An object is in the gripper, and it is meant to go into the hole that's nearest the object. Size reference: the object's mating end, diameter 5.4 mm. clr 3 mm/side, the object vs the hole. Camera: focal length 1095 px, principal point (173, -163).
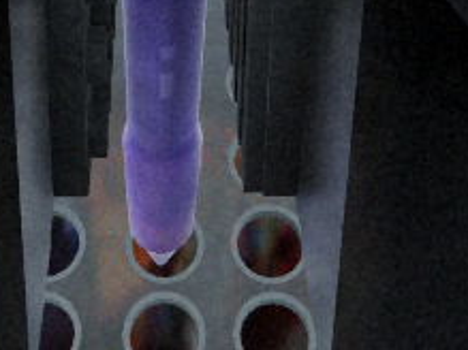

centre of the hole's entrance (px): (164, 242)
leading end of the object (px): (160, 262)
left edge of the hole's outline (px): (131, 243)
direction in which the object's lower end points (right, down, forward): [-0.01, 0.69, 0.73]
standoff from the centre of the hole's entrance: 0.9 mm
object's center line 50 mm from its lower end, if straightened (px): (157, 142)
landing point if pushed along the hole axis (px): (160, 263)
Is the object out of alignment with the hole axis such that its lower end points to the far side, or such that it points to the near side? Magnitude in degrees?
near side, 5°
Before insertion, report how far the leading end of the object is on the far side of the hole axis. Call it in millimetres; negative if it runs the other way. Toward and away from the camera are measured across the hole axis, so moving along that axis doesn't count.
-3.6
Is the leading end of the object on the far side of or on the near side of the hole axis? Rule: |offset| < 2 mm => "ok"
near side
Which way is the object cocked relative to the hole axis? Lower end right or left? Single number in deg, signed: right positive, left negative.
-1
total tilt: 5°
